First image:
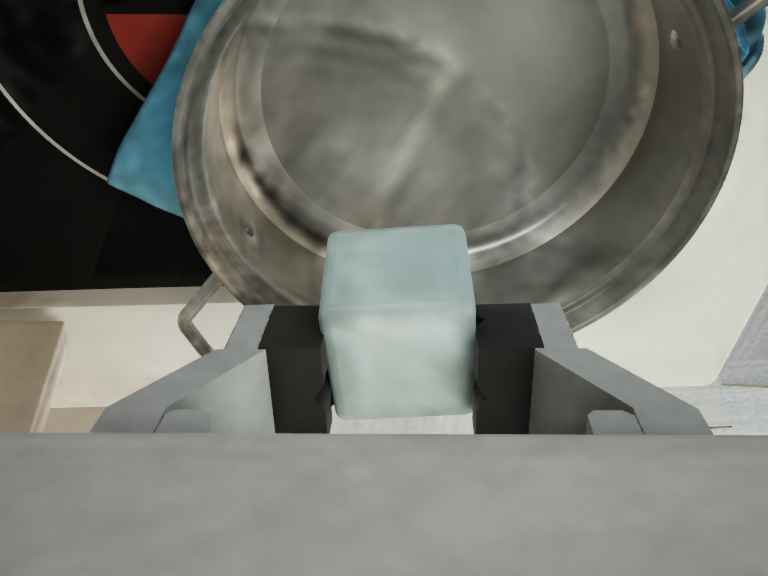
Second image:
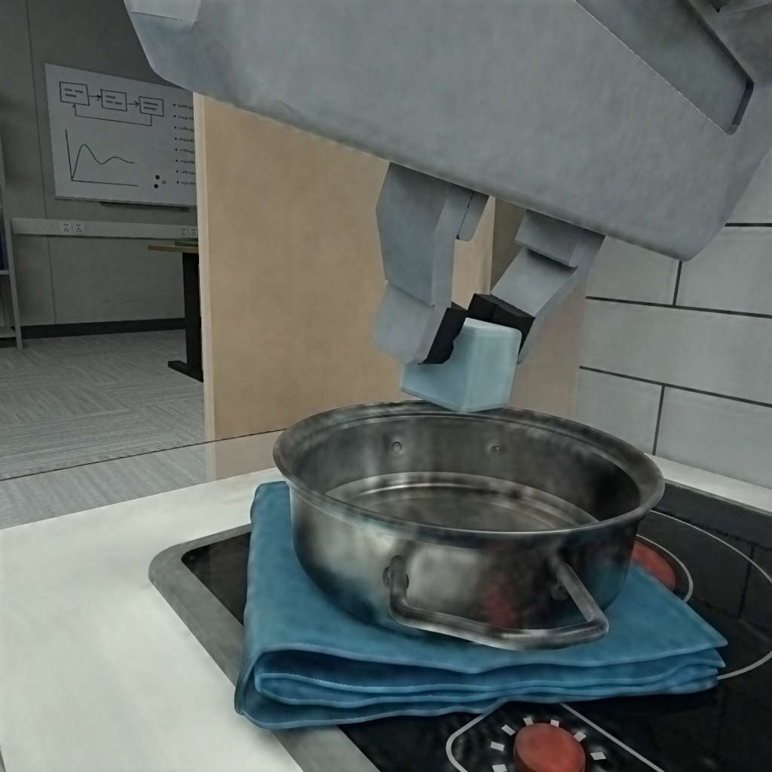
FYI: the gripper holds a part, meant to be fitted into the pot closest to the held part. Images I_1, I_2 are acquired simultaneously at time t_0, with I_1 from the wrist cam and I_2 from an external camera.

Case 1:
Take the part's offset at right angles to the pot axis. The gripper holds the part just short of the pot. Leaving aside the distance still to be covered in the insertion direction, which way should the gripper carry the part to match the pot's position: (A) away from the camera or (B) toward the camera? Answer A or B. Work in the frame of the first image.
B
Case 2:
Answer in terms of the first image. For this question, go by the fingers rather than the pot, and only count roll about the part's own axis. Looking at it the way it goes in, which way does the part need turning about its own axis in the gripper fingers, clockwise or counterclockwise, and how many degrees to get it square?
3° clockwise
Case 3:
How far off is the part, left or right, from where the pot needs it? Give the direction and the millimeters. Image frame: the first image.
14.1 mm left
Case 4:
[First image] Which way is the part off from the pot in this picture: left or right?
left
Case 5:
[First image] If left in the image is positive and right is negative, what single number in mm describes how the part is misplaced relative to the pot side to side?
+14.1 mm
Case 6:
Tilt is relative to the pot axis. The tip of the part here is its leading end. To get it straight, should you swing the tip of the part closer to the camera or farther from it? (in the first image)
closer
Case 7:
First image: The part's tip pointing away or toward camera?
away
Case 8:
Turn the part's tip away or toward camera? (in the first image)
toward
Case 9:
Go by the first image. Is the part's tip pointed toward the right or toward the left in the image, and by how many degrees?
Toward the right, 4°
